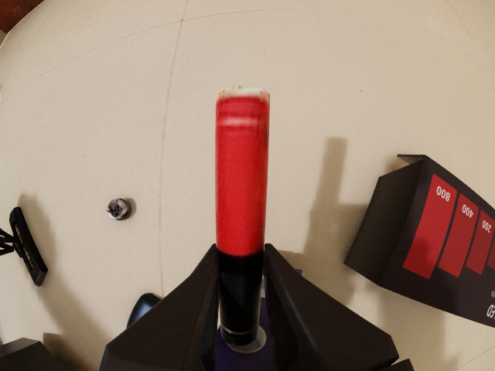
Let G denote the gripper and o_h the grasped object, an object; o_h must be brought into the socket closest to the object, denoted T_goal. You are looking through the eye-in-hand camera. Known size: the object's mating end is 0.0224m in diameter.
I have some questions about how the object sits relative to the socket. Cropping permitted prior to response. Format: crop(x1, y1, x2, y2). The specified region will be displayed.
crop(170, 201, 340, 371)
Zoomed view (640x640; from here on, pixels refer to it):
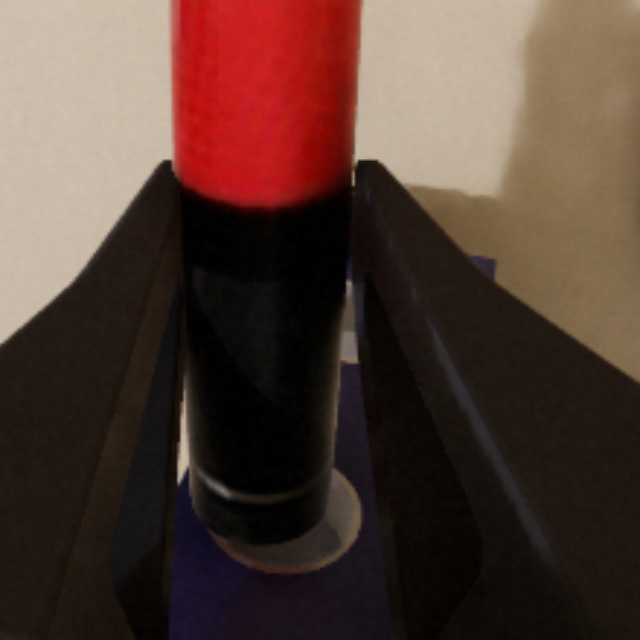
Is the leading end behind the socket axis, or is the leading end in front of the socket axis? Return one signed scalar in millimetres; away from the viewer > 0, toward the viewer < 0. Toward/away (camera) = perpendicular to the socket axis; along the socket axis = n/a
0
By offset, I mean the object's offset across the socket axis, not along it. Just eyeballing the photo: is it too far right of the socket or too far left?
It's too far left.
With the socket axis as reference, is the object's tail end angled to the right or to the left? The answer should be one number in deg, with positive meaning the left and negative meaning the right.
+3.8
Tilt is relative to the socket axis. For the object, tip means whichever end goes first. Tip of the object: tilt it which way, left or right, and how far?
3.8° to the left
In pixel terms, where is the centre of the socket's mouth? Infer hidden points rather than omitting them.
[282, 509]
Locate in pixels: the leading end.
[260, 499]
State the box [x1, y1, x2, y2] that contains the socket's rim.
[210, 456, 354, 567]
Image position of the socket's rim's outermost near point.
[276, 567]
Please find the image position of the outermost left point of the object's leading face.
[193, 493]
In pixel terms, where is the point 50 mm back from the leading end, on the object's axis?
[261, 260]
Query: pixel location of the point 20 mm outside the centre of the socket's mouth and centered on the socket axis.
[293, 439]
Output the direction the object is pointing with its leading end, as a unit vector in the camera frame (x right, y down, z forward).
[-0.02, 0.98, 0.22]
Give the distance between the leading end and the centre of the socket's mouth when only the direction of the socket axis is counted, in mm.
3 mm
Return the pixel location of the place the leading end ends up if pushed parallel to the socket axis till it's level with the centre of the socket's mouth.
[259, 508]
